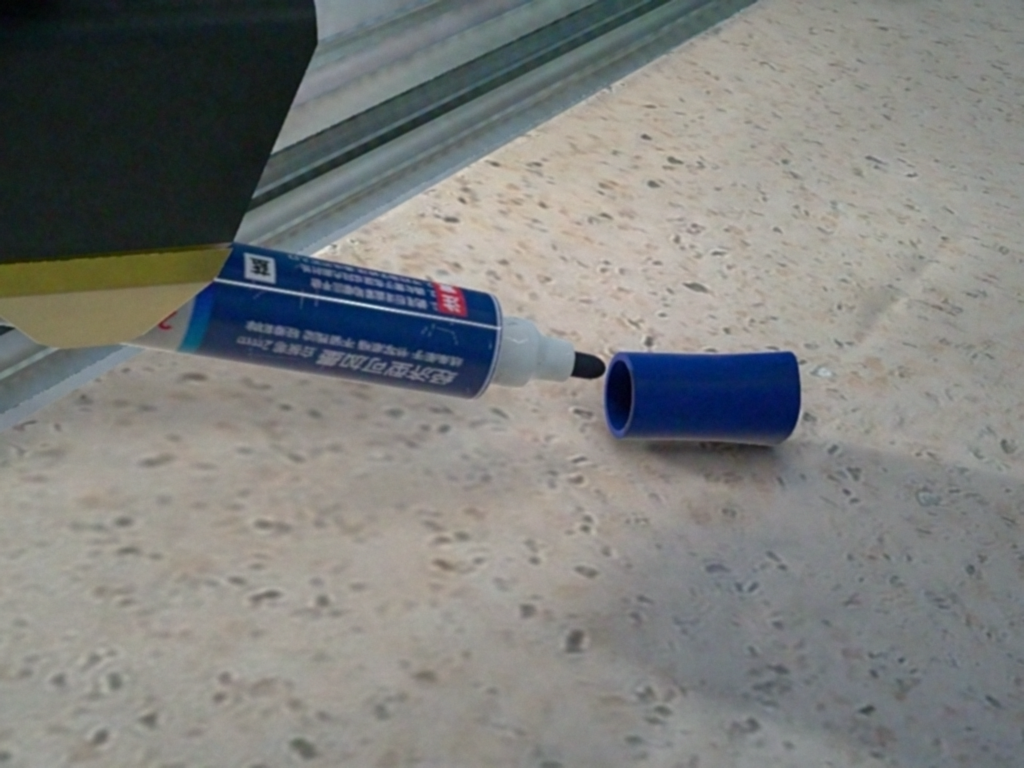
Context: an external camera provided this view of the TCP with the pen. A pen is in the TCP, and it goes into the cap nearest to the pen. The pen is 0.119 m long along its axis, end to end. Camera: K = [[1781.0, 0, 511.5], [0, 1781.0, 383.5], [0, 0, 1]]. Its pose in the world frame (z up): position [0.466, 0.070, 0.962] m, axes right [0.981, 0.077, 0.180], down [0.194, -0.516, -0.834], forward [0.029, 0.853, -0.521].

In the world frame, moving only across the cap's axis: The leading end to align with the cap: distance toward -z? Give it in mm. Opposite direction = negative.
5.0
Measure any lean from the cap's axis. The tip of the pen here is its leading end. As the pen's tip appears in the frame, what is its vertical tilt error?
Tip tilted down
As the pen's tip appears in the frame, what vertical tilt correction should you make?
Tip tilted up
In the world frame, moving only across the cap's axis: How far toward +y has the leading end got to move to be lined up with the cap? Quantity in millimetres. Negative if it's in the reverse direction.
-0.3
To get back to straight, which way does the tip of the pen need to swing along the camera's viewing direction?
Toward the camera
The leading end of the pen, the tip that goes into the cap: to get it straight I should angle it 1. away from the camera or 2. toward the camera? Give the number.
2
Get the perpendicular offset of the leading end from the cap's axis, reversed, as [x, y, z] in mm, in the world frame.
[0.1, -0.3, -5.0]
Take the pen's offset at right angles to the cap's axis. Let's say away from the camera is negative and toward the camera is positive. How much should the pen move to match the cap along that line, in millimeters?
-2.5 mm
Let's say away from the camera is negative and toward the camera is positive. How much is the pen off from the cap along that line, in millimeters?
+2.5 mm
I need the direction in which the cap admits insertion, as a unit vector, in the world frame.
[0.95, 0.32, -0.01]
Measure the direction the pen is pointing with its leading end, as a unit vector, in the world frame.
[0.93, 0.32, -0.17]
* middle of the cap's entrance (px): [618, 395]
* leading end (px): [605, 369]
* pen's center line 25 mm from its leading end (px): [474, 345]
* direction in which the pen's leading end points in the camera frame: [0.91, 0.16, 0.39]
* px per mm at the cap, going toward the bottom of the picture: 5.7
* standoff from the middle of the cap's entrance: 3.6 mm
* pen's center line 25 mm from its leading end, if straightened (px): [467, 366]
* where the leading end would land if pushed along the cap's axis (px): [624, 370]
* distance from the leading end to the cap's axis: 5.1 mm
